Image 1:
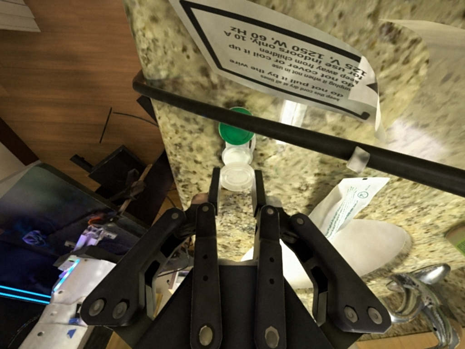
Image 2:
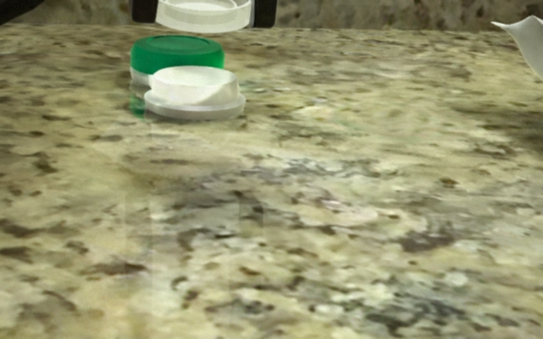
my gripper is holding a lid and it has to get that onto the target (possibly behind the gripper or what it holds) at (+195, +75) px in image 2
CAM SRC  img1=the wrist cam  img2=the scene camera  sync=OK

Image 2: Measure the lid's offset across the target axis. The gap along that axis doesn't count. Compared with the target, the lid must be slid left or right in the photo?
Left
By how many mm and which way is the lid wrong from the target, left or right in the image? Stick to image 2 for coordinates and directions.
0.7 mm right
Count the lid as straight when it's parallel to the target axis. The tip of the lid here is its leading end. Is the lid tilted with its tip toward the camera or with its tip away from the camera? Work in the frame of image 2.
It's tilted 6° with its tip away from the camera.
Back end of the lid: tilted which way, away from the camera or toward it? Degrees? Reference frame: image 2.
Toward the camera, 6°
